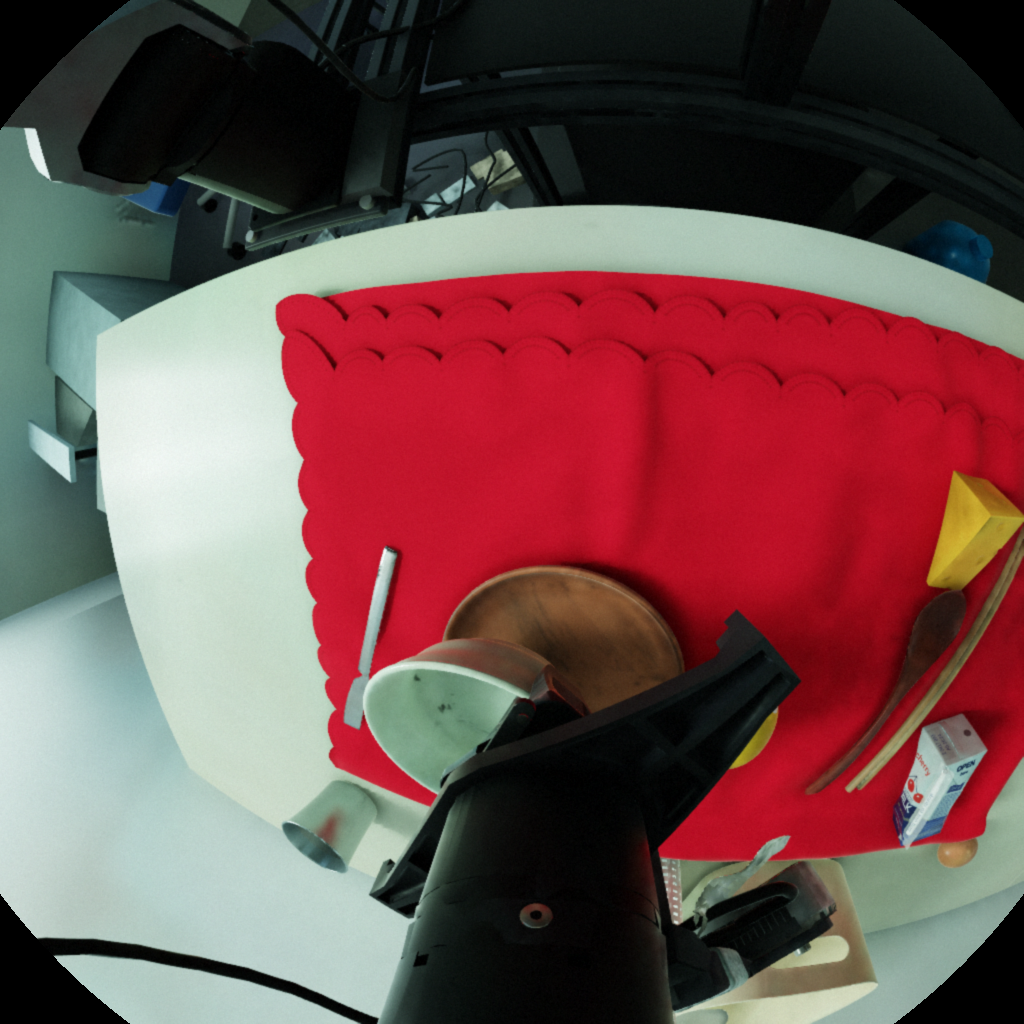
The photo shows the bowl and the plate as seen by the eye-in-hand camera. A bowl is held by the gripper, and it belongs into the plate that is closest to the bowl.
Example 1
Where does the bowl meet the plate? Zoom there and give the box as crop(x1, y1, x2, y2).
crop(210, 470, 740, 1000)
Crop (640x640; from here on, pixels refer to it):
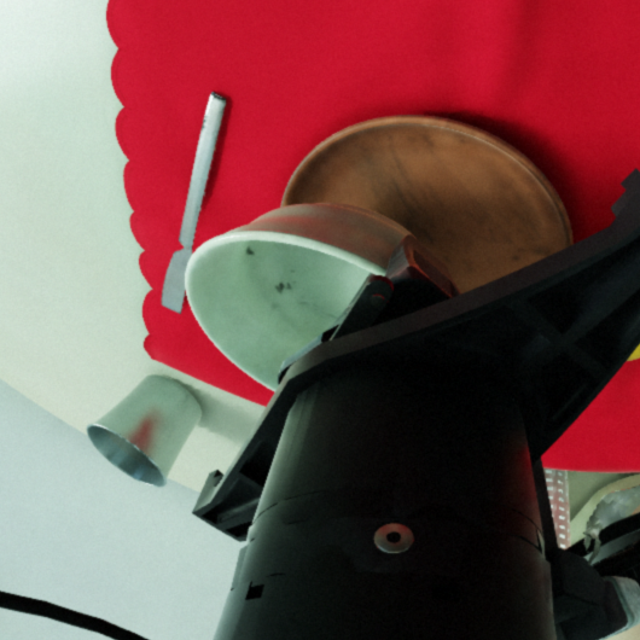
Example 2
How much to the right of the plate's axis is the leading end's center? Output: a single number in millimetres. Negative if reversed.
-27.3
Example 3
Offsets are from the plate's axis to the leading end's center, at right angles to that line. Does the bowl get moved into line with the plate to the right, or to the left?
right
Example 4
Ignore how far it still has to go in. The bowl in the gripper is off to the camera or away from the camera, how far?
Away from the camera, 10.5 mm.
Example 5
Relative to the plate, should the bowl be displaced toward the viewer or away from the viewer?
Toward the viewer
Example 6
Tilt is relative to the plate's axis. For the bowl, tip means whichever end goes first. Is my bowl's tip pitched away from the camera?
No.
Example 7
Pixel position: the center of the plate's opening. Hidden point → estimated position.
(418, 259)
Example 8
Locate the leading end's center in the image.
(353, 268)
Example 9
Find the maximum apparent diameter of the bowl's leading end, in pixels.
172 px
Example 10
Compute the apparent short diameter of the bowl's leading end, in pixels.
109 px
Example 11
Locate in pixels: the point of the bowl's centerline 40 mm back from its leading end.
(323, 330)
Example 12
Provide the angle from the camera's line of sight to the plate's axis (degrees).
37 degrees
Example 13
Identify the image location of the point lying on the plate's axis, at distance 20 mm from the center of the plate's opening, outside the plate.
(410, 283)
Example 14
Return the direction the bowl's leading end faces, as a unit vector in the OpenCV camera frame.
[0.31, -0.38, 0.87]
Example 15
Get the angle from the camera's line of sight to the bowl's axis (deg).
50 degrees
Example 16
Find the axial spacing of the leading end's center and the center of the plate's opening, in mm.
13.4 mm
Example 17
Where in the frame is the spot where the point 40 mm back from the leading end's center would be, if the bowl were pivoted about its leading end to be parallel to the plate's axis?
(325, 320)
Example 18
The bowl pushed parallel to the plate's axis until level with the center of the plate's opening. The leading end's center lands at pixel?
(361, 253)
